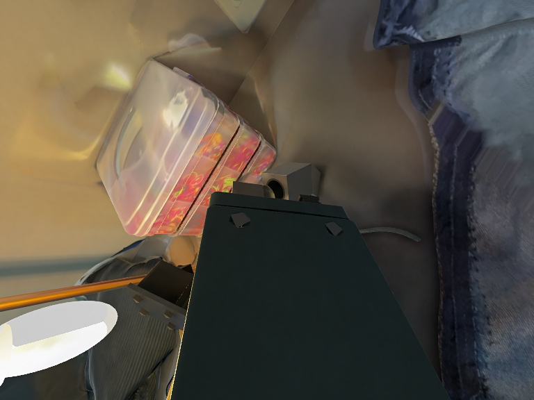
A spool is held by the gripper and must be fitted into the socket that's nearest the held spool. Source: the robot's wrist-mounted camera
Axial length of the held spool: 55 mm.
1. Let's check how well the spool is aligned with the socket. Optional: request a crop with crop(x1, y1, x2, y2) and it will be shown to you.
crop(210, 130, 310, 230)
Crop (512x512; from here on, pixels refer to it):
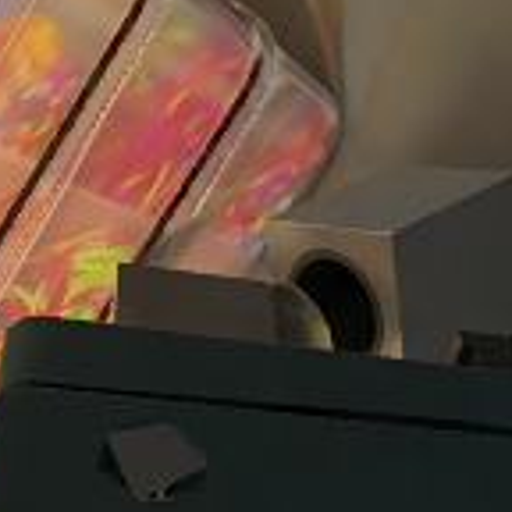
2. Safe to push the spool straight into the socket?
Not yet. Shift the spool 5.3 mm away from the camera. Then guide it straight in.
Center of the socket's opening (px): [333, 313]
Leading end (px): [291, 335]
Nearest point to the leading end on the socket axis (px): [274, 345]
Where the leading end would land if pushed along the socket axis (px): [350, 303]
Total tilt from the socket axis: 1 degree
